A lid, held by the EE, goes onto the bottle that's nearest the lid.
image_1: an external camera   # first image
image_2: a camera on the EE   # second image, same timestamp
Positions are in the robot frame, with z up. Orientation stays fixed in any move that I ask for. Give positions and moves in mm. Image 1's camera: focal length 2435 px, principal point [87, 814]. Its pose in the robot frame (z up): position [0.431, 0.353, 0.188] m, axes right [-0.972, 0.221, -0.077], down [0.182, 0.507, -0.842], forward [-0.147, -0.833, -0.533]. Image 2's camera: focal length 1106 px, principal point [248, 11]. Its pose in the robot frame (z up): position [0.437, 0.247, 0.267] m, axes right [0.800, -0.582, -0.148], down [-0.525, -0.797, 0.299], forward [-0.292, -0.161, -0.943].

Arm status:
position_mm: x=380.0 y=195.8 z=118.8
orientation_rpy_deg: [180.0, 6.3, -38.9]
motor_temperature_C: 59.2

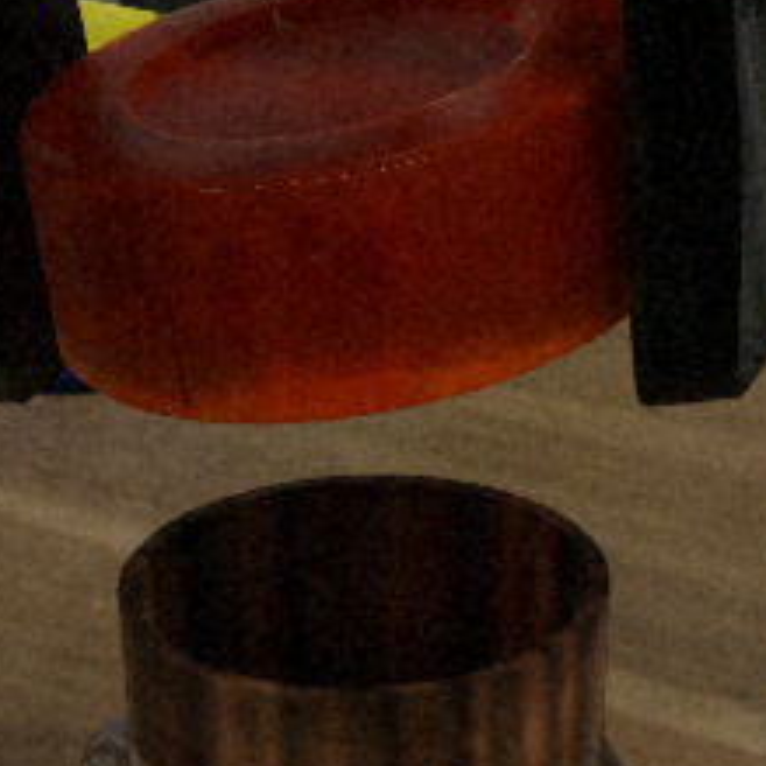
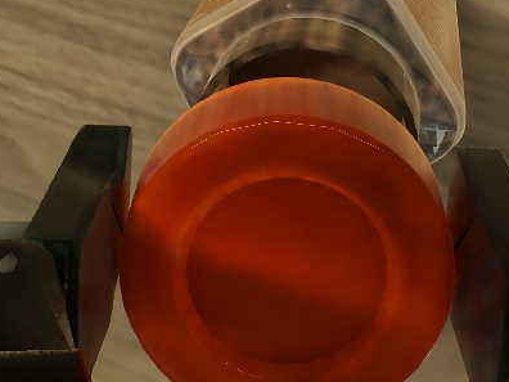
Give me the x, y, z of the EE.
x=380.0 y=195.8 z=118.8
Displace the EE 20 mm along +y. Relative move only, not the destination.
x=0.0 y=20.0 z=0.0
